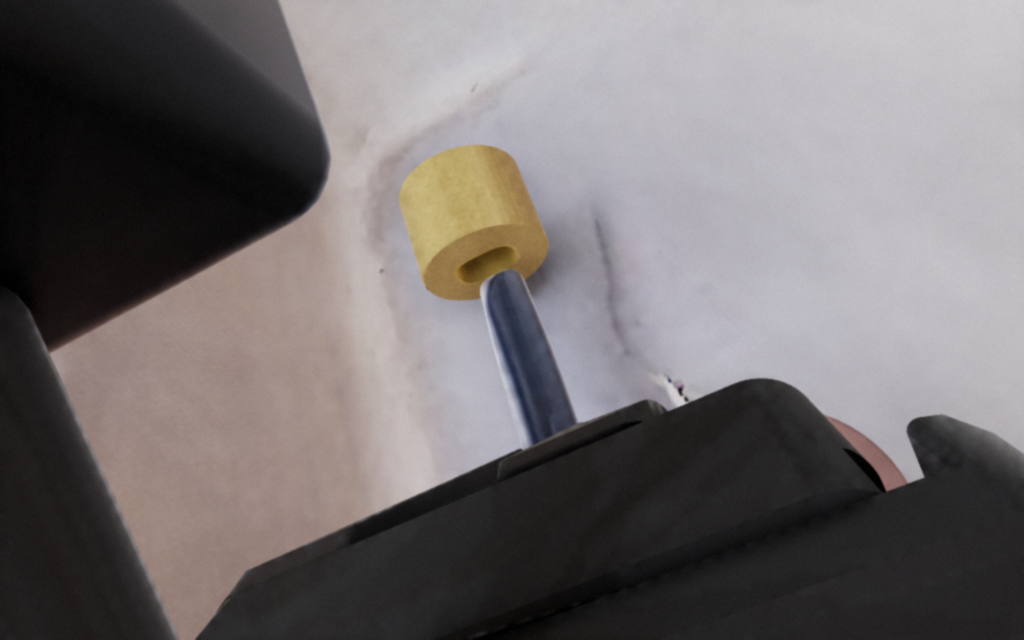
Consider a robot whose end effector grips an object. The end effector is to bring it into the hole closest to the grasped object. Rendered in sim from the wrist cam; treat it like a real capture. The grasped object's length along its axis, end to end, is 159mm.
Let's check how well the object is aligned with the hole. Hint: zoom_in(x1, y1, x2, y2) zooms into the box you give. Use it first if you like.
zoom_in(370, 150, 690, 470)
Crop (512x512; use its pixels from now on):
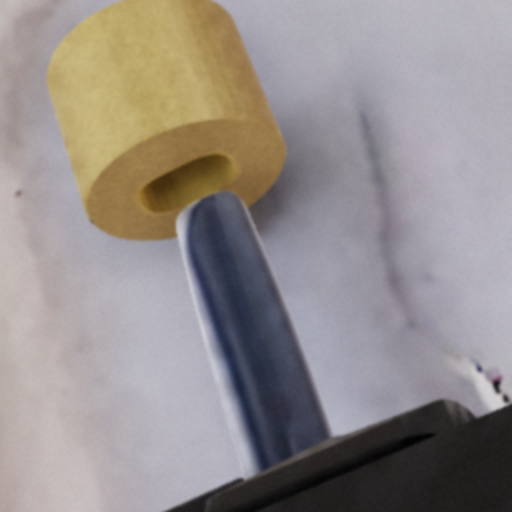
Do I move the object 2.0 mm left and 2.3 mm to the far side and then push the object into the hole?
Not yet. Swing the object's rear end 11.1° to the far side, pivoting on its leading end. Then make that move, and slide it straight in.
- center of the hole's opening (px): [187, 184]
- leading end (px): [206, 203]
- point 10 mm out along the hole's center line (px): [204, 231]
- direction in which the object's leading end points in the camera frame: [-0.25, -0.76, 0.59]
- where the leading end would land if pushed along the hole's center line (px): [195, 174]
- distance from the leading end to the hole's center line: 3.1 mm
